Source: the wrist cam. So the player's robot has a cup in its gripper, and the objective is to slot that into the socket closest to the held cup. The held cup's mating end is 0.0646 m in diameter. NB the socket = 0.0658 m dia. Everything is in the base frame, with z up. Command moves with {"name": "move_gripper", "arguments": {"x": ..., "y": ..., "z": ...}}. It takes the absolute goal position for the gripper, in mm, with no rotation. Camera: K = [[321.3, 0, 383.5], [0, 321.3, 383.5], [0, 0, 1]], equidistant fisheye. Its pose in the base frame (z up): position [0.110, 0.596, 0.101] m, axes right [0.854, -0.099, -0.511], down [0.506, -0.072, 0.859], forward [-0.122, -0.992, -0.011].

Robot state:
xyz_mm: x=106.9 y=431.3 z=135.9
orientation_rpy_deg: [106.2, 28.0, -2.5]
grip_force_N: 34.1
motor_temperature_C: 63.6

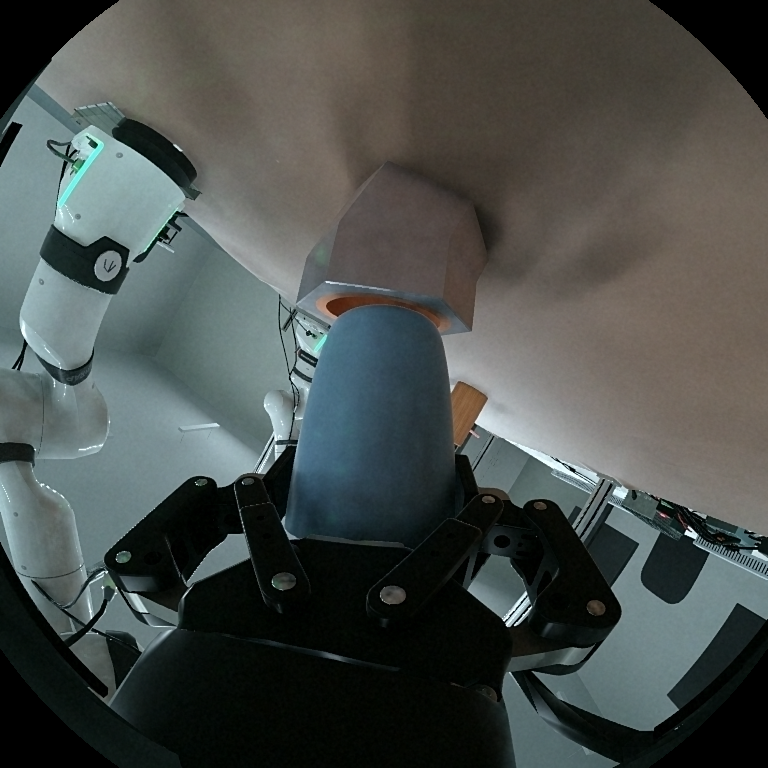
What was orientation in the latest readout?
[106.2, 28.0, -2.5]
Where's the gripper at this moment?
x=106.9 y=431.3 z=135.9
